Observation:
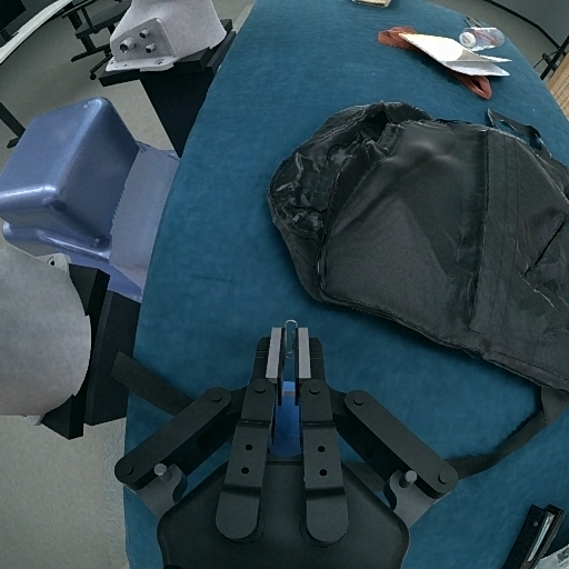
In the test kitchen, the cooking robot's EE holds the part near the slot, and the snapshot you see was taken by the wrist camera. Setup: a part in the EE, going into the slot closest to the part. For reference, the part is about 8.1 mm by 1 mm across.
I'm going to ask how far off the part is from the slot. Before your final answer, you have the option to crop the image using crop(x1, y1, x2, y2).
crop(240, 280, 360, 400)
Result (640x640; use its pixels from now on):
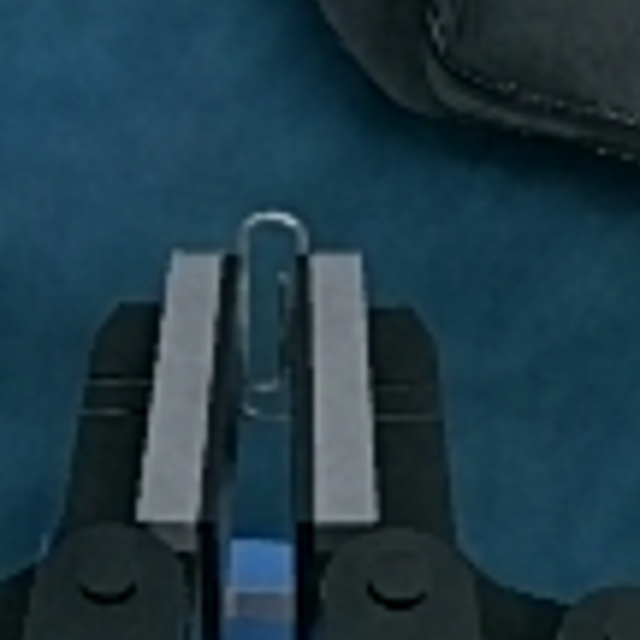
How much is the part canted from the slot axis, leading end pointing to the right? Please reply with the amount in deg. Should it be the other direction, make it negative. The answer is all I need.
+1
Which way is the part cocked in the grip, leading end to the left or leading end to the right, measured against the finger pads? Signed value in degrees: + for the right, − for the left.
0
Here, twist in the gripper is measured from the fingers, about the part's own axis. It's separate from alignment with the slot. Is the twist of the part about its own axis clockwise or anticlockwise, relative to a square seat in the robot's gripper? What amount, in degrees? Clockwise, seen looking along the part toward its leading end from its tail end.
Hard to tell from this view: somewhere between 4° clockwise and 30° anticlockwise. A closer look or another angle would help.
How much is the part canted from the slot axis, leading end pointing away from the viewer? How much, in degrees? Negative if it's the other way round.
+14
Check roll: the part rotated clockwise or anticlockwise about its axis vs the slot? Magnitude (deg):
Unclear from this view: somewhere between 5° clockwise and 29° anticlockwise. A closer look or another angle would help.
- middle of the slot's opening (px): [278, 605]
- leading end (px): [266, 422]
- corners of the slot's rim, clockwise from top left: [231, 590], [327, 595], [326, 619], [228, 614]
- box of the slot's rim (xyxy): [228, 590, 327, 619]
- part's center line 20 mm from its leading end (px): [267, 288]
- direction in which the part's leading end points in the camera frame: [0.01, 0.85, 0.52]
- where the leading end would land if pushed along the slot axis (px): [259, 614]
